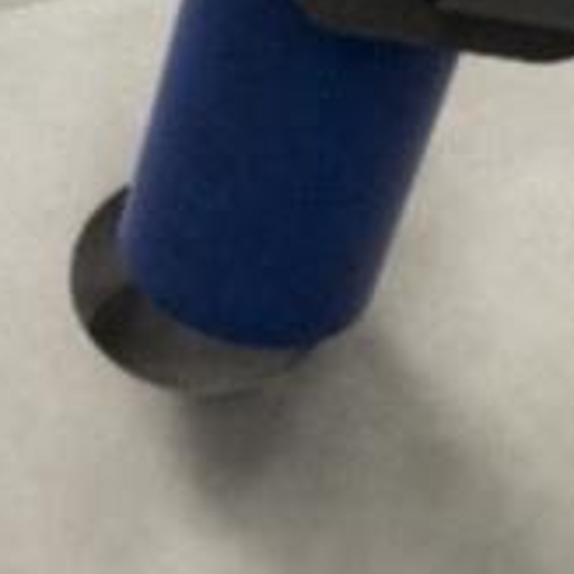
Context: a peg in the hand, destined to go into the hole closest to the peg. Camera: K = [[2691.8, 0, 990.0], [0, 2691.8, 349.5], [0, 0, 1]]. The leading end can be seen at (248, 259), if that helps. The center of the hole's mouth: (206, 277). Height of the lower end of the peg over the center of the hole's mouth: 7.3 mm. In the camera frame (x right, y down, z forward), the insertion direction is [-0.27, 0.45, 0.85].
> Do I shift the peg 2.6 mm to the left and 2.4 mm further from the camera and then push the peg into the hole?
No. Swing the peg's tail end 9.3° to the left and 15.9° nearer to the camera, pivoting on its leading end. Then make that move, and guide it straight in.
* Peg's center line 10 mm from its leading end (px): (283, 147)
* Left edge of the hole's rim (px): (70, 268)
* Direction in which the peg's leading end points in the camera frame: [-0.39, 0.66, 0.64]
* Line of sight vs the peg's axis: 45.4°
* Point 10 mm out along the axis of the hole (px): (209, 201)
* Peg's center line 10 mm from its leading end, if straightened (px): (254, 179)
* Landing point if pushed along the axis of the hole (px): (244, 312)
